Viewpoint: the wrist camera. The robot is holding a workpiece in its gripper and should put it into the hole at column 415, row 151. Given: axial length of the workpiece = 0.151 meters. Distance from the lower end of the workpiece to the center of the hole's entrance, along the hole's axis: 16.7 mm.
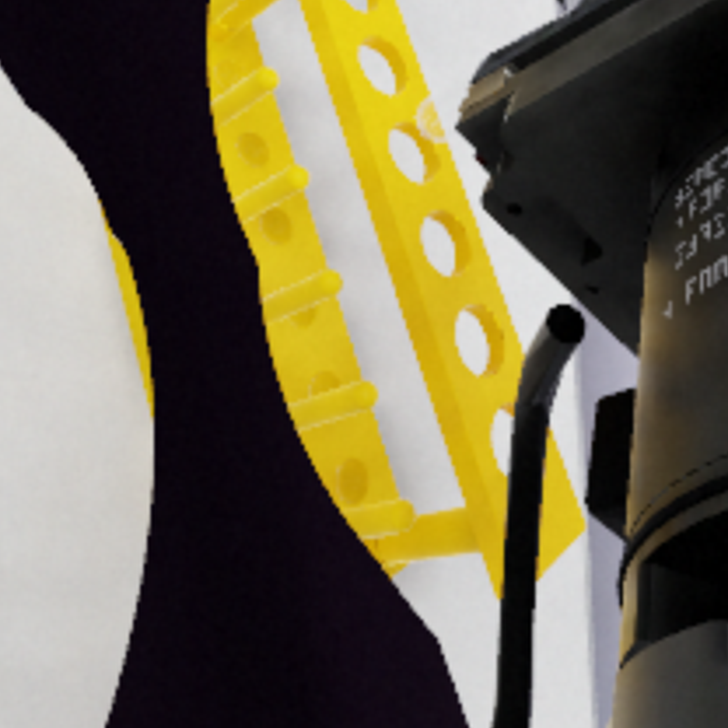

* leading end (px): (424, 127)
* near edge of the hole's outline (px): (395, 162)
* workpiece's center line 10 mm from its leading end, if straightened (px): (446, 115)
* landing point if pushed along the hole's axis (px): (387, 147)
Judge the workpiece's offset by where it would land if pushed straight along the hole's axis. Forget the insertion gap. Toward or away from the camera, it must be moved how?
Away from the camera
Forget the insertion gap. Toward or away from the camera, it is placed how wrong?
Too much toward the camera
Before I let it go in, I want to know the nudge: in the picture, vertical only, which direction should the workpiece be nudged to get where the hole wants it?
Down
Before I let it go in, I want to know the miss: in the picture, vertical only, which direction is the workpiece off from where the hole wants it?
Up
